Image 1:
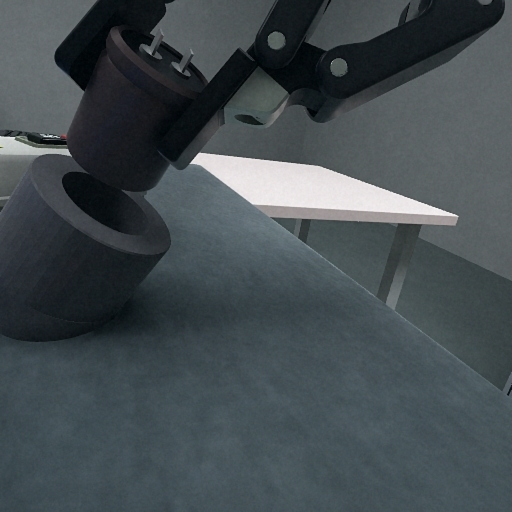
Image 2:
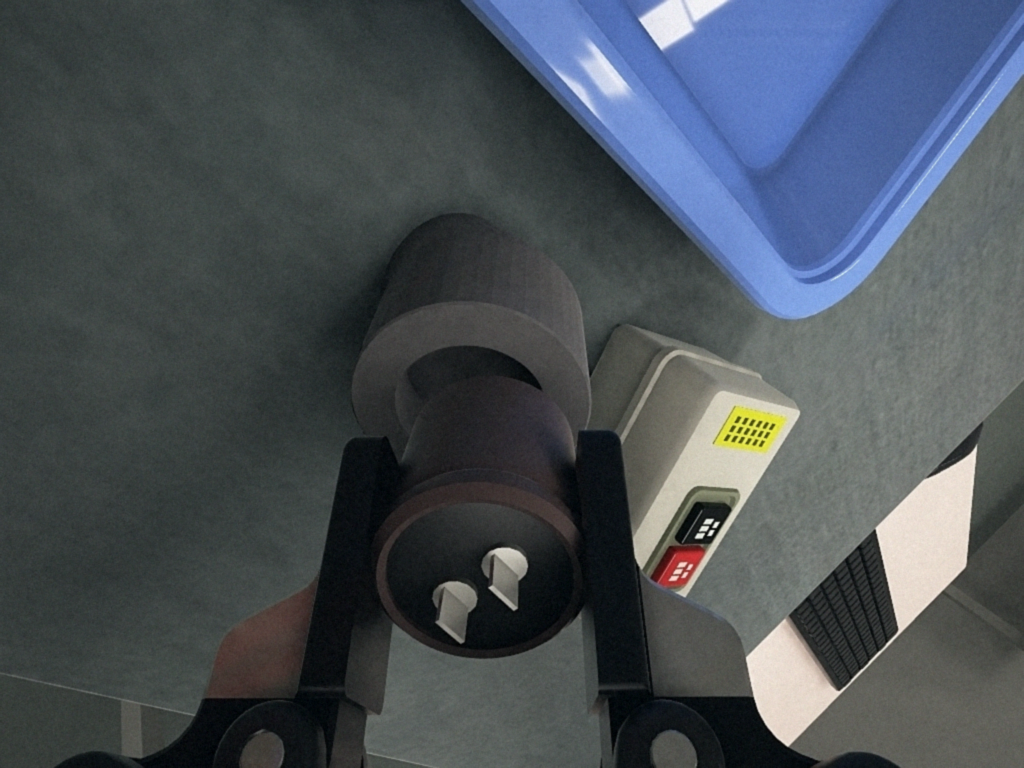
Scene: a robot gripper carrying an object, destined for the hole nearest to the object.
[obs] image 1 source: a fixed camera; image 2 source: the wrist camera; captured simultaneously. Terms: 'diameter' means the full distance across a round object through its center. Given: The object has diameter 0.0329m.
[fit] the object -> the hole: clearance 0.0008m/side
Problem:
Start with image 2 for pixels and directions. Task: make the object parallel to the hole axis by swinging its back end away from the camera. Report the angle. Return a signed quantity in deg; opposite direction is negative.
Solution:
12.9
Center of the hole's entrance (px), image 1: (108, 203)
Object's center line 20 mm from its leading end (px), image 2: (486, 505)
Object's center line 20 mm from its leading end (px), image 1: (139, 112)
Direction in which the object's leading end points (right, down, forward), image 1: [-0.59, 0.64, 0.50]
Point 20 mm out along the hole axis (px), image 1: (139, 160)
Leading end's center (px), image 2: (492, 446)
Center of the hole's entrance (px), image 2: (470, 408)
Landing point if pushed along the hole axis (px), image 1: (92, 192)
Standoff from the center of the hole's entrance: 15.3 mm
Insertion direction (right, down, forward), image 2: [0.03, -0.61, 0.79]
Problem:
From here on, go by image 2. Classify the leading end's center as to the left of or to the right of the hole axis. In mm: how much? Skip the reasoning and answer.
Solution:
Right, 5.6 mm
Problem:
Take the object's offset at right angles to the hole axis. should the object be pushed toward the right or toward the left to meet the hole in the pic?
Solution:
toward the left
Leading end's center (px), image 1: (114, 159)
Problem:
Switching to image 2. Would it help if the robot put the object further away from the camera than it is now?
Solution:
Yes
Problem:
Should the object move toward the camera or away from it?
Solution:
away
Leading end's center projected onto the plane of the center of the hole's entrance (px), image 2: (496, 399)
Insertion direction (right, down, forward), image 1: [-0.65, 0.70, 0.29]
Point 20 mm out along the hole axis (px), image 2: (461, 472)
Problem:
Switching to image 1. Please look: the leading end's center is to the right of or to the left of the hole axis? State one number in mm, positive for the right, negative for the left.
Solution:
-6.6
